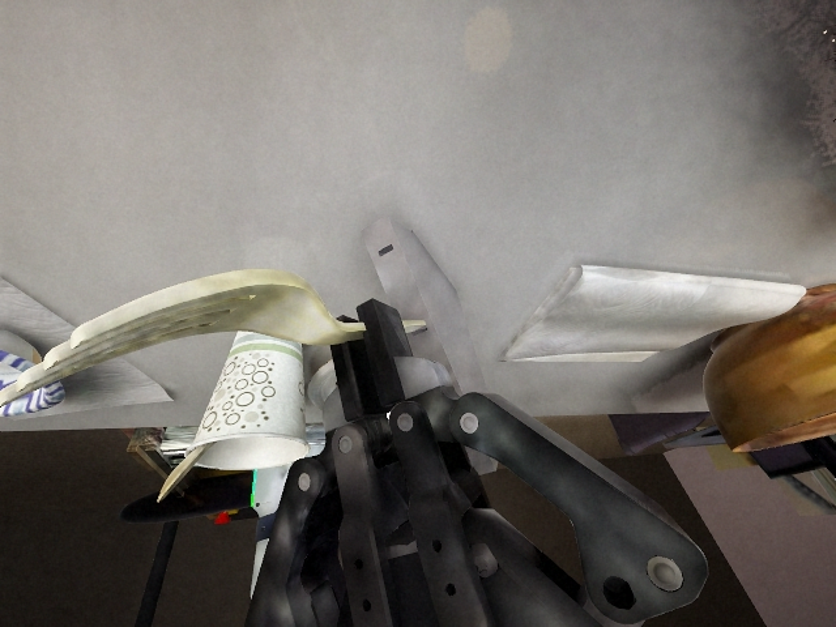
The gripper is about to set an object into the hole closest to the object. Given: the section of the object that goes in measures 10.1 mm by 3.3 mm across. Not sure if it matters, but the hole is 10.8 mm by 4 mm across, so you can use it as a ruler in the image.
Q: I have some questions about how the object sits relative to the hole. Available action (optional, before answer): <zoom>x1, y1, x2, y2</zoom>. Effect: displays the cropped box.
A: <zoom>340, 260, 480, 400</zoom>
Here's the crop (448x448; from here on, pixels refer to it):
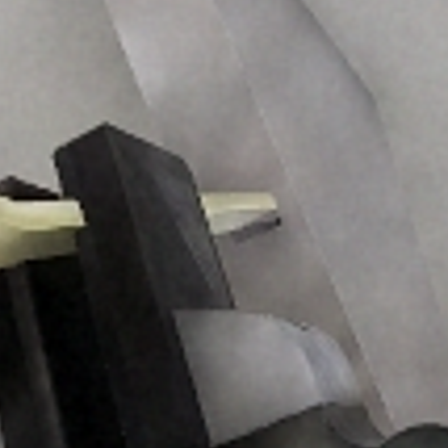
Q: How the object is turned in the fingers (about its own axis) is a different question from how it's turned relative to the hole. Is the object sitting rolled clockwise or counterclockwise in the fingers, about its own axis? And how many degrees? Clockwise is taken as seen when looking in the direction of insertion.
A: counterclockwise, 2 degrees
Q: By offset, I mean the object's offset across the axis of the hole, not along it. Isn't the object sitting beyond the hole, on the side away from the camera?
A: No
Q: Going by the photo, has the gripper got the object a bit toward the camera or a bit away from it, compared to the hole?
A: A bit toward the camera, 4.1 mm.
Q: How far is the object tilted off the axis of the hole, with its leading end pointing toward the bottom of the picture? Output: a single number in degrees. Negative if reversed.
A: 1
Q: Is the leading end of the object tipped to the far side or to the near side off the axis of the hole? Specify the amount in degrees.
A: far side, 1 degree
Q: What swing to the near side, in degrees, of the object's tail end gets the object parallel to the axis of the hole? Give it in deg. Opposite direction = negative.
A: -1
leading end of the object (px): [252, 211]
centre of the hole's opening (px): [254, 225]
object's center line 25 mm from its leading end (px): [202, 216]
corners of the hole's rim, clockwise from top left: [226, 226], [274, 204], [283, 223], [234, 245]
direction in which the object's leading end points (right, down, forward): [0.31, 0.01, 0.95]
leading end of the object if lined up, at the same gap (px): [232, 228]
